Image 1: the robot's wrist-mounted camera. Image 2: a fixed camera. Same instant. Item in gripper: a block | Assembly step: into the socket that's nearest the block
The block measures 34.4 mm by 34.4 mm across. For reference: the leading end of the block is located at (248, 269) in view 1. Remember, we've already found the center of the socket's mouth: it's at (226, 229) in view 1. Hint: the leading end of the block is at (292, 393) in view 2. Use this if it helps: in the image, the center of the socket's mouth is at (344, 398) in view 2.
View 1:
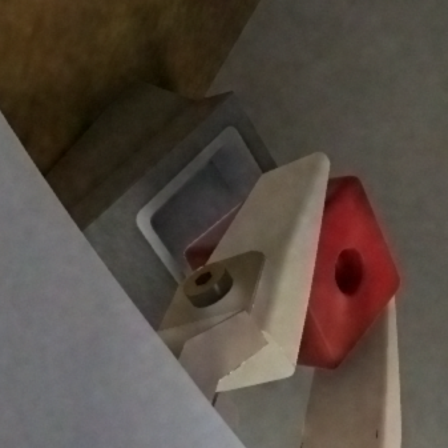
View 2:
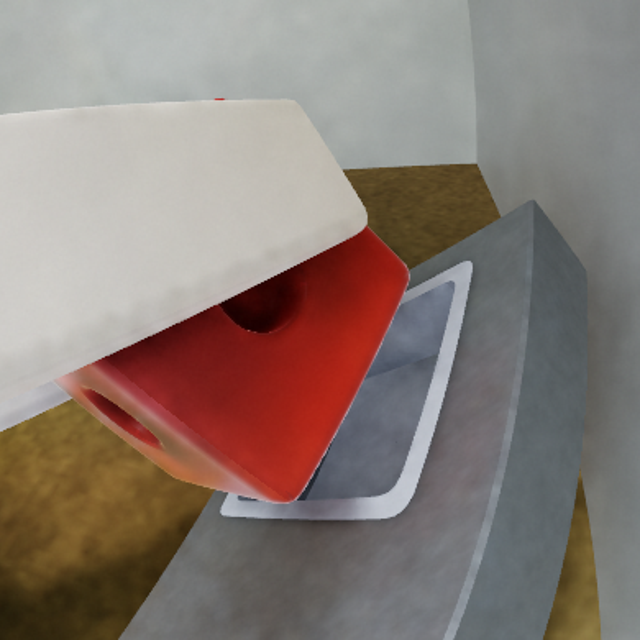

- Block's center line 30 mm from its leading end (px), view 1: (335, 271)
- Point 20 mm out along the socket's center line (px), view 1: (275, 228)
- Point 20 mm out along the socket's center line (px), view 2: (258, 324)
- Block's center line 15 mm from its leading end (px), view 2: (212, 325)
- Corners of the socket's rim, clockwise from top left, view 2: (315, 343), (457, 276), (393, 495), (232, 501)
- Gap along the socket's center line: 12 mm
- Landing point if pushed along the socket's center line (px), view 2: (350, 440)
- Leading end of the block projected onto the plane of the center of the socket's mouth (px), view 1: (218, 267)

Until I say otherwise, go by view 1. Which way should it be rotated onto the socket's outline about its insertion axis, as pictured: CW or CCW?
CCW

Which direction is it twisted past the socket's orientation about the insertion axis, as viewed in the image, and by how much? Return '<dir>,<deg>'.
clockwise,8

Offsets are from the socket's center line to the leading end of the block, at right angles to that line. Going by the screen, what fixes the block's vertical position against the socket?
Bring it higher

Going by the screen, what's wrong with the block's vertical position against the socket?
It's low

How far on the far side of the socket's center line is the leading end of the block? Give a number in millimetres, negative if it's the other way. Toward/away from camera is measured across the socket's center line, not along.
-3

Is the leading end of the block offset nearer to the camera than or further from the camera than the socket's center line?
Nearer

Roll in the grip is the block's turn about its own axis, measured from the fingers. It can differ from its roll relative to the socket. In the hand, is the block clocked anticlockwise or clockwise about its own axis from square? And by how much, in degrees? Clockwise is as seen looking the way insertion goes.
Clockwise, 8°
